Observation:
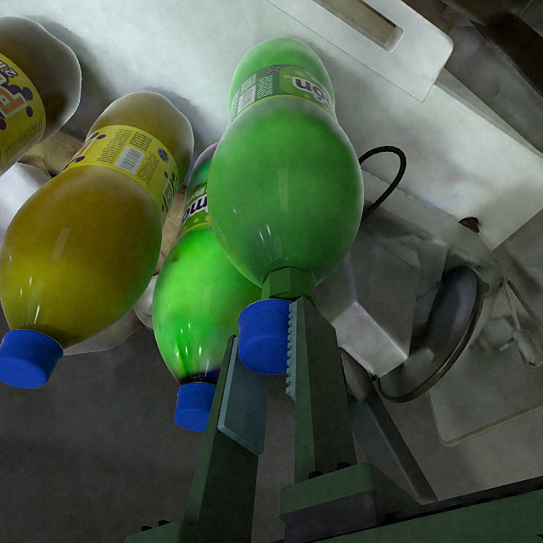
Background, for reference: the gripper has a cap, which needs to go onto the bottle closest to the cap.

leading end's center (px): (273,322)
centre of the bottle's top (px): (289,310)
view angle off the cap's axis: 50°
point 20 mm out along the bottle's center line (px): (290,346)
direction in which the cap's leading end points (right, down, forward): [-0.02, -0.68, 0.73]
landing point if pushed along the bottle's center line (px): (273,314)
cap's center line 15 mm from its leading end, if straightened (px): (273,350)
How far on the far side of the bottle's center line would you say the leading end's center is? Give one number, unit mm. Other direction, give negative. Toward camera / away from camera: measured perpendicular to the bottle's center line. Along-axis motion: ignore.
+3.0
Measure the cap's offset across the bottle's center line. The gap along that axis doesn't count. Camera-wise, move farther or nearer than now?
Nearer
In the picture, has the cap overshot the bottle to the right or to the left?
It has overshot to the left.
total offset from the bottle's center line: 8.0 mm
